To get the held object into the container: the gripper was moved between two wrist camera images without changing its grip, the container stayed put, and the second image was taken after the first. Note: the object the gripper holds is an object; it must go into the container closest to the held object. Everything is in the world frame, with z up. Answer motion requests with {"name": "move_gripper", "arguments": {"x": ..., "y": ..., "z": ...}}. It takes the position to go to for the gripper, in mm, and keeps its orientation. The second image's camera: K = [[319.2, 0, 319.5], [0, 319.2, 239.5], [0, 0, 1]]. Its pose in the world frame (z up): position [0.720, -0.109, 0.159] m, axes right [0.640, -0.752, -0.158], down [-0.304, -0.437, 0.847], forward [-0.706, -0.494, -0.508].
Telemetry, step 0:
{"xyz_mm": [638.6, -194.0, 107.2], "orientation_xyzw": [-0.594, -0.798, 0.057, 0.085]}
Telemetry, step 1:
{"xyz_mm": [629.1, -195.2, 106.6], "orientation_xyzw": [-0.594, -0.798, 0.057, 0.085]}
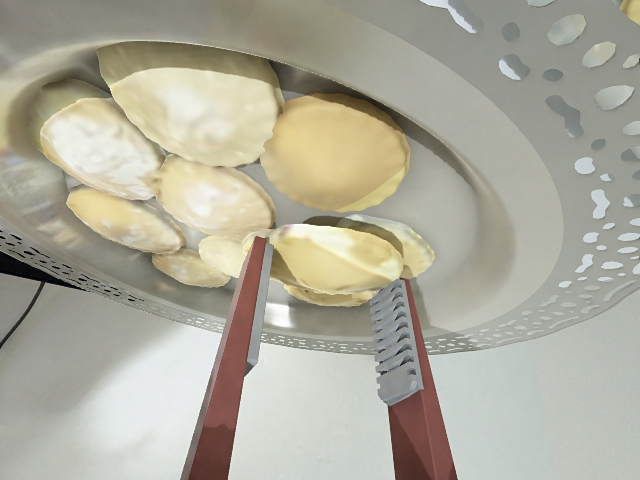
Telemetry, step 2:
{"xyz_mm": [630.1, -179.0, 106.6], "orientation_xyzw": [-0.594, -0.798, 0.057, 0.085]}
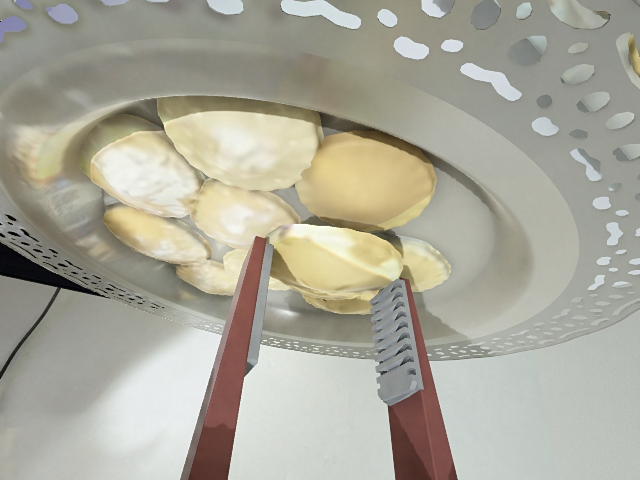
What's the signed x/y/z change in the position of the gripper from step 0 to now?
[-8.5, 15.0, -0.6]
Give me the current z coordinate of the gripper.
106.6
